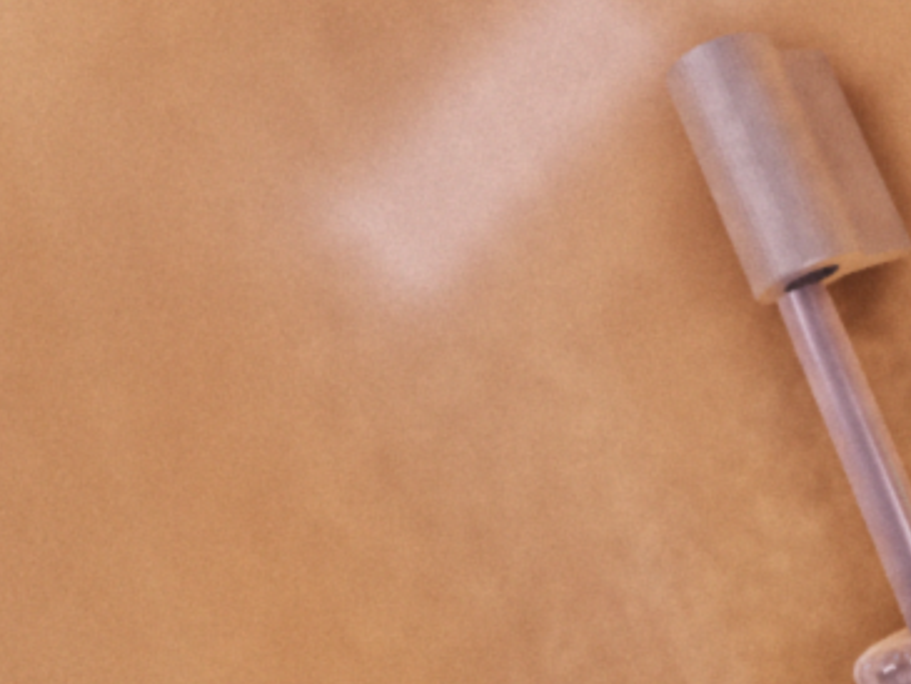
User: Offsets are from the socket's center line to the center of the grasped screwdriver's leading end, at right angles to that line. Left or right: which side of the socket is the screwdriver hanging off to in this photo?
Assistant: left

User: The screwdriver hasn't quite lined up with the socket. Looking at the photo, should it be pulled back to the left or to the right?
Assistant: It should be pulled back to the right.

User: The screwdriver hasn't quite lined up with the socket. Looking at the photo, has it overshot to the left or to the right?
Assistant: It has overshot to the left.
